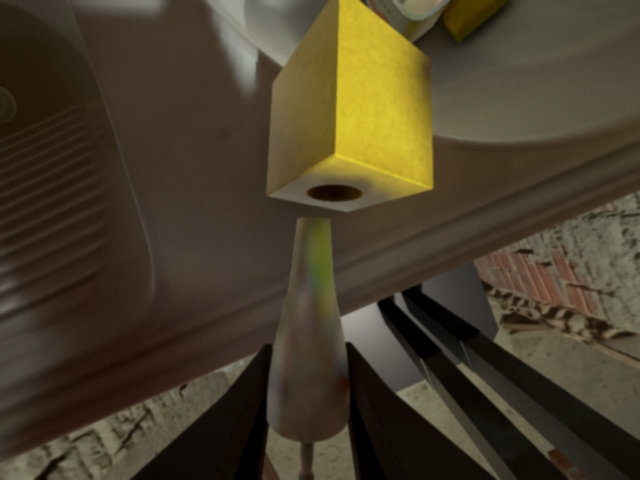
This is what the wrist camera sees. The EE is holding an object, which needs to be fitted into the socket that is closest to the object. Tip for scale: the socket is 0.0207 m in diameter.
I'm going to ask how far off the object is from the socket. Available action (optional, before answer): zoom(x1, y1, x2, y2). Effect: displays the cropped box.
zoom(180, 80, 530, 430)
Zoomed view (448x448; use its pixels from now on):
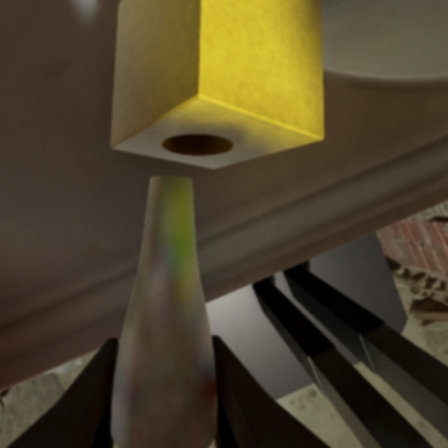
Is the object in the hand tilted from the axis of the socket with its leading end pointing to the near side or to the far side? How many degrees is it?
Near side, 5 degrees
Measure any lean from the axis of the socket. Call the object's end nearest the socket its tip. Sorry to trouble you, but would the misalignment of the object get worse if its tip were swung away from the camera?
No
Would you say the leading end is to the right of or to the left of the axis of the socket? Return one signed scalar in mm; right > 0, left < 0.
-7
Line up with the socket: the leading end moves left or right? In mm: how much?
Right, 7 mm
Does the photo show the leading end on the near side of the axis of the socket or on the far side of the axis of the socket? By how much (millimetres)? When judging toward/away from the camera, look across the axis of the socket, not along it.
0 mm
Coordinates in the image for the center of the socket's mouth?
(197, 146)
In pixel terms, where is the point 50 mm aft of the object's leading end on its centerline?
(166, 354)
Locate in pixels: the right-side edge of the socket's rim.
(233, 147)
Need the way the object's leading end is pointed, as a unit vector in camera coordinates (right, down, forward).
[0.03, -1.00, 0.03]
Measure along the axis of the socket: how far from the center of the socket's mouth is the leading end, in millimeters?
10 mm
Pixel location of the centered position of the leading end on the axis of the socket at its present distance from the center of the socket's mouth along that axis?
(196, 178)
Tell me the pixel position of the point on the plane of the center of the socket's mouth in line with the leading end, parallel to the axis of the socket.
(172, 145)
